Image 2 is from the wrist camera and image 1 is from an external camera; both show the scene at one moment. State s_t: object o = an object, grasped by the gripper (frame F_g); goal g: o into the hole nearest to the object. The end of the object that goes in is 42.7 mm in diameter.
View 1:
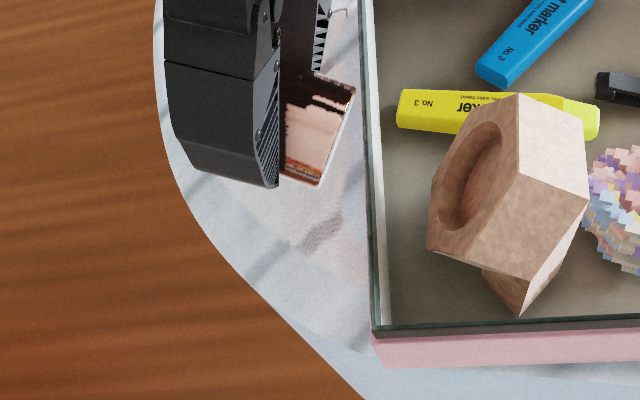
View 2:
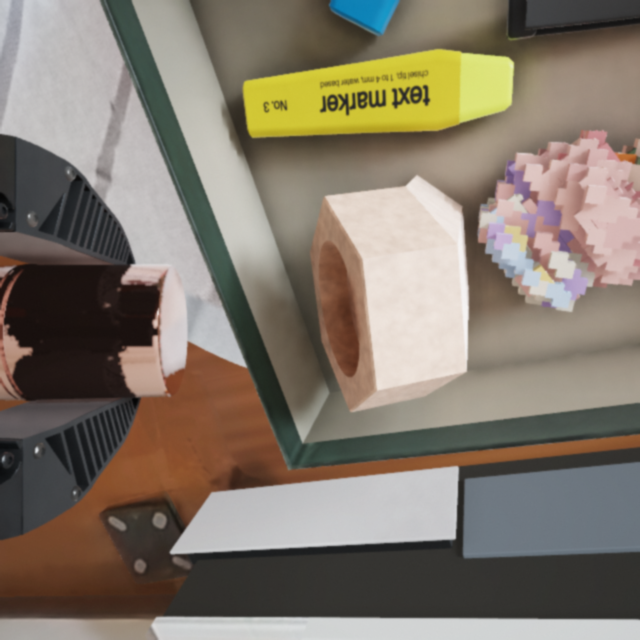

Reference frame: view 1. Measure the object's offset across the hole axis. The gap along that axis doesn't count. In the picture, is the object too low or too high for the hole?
It's too low in the picture.
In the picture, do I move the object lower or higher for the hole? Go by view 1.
Move it higher in the picture.
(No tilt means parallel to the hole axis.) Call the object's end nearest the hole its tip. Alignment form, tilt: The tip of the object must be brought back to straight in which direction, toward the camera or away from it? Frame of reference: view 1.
The tip must be brought back 12° away from the camera.
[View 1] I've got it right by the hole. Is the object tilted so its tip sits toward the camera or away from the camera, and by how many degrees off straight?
Tip toward the camera, 12°
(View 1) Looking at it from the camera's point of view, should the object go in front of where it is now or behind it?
front
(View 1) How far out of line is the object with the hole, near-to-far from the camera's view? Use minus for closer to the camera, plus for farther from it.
+6.6 mm
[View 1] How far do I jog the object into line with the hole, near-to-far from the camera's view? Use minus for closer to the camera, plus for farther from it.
-6.6 mm
